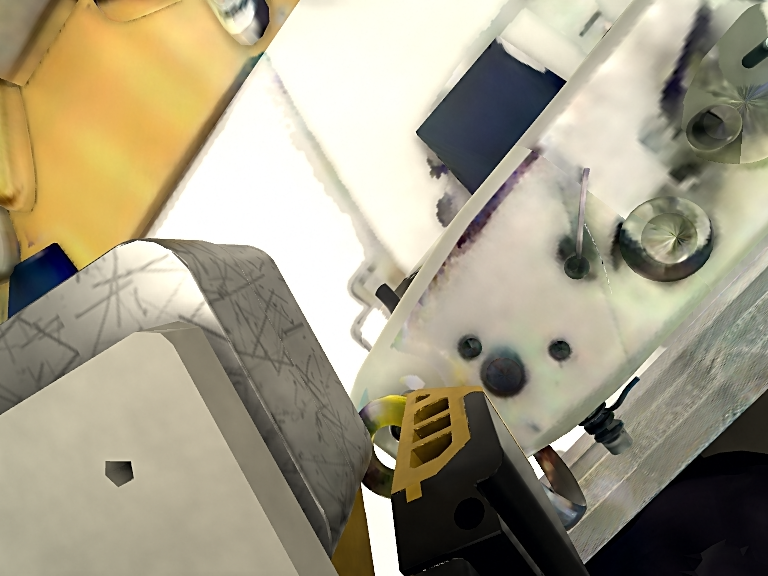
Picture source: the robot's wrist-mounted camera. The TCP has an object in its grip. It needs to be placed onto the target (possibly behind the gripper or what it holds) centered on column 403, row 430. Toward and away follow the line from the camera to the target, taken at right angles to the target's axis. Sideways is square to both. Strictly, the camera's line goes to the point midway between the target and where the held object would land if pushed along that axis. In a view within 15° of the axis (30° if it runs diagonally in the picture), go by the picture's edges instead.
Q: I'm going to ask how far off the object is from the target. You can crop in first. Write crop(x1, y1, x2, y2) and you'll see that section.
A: crop(300, 370, 470, 540)
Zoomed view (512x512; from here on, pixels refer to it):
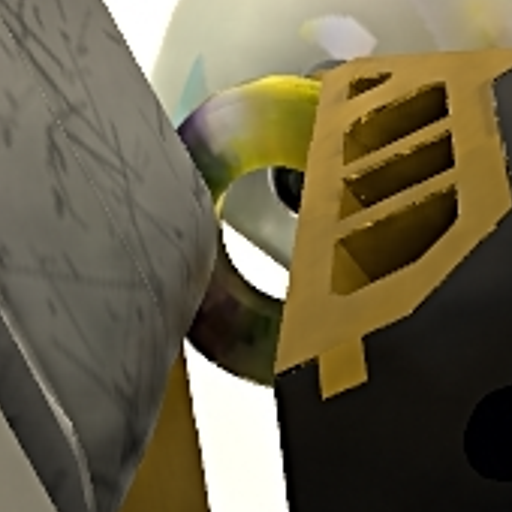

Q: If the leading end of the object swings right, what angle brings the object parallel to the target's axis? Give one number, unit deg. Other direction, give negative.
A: 0

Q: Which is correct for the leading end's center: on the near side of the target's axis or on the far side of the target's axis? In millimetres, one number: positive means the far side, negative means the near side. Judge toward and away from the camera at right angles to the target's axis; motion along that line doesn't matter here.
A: +3

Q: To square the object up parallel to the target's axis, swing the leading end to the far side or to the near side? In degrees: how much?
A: 0°

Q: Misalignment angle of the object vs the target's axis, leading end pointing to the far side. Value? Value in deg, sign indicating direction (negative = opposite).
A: 0

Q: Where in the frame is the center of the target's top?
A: (310, 182)

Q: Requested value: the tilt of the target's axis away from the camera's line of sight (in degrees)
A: 22

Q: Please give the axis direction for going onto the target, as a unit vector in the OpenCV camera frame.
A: [0.21, -0.03, 0.98]

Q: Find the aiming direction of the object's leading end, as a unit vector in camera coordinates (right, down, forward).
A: [0.21, -0.03, 0.98]

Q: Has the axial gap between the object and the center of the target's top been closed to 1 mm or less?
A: No

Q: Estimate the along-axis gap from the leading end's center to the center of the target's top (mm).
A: 9

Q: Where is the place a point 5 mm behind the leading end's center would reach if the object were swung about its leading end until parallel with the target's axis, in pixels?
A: (279, 241)

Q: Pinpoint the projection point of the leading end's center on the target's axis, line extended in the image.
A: (298, 208)
